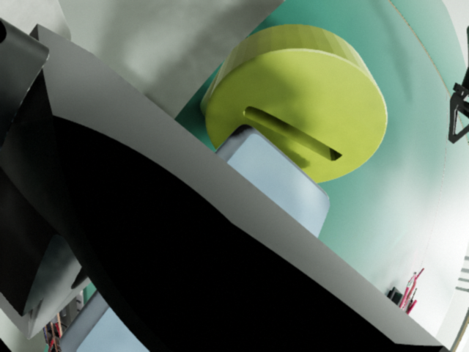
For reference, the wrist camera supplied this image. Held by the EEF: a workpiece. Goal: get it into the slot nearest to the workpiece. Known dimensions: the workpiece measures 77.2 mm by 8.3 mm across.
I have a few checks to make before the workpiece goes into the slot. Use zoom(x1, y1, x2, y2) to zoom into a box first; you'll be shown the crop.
zoom(160, 20, 380, 240)
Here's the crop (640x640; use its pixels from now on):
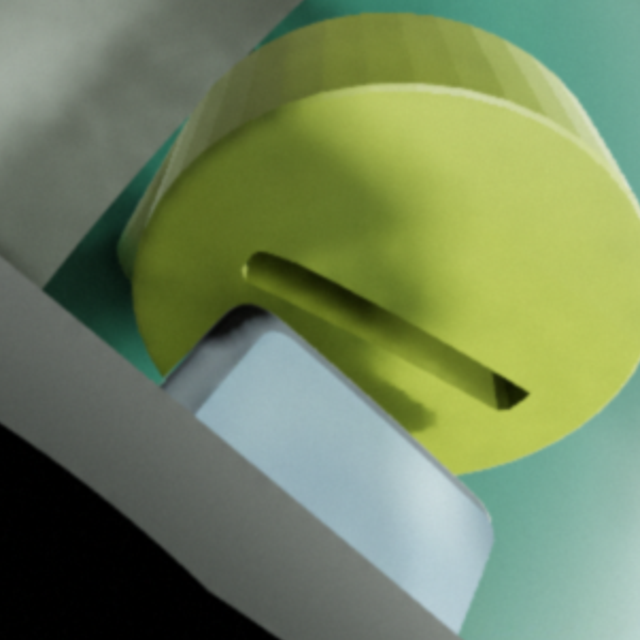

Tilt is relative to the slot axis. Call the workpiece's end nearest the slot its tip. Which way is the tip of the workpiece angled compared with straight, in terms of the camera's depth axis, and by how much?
Away from the camera, 10°

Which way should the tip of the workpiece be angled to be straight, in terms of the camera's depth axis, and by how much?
Toward the camera, 10°
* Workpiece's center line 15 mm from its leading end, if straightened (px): (374, 470)

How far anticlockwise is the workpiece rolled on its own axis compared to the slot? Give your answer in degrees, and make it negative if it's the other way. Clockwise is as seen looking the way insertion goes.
1

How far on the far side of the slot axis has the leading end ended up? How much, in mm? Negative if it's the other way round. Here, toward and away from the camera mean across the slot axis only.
5.2
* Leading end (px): (374, 412)
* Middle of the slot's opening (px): (399, 337)

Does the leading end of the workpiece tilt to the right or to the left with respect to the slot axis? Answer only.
Right

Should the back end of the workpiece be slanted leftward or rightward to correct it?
It should be slanted rightward.
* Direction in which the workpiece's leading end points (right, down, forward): [0.52, -0.67, 0.53]
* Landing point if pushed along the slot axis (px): (374, 353)
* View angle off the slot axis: 46°
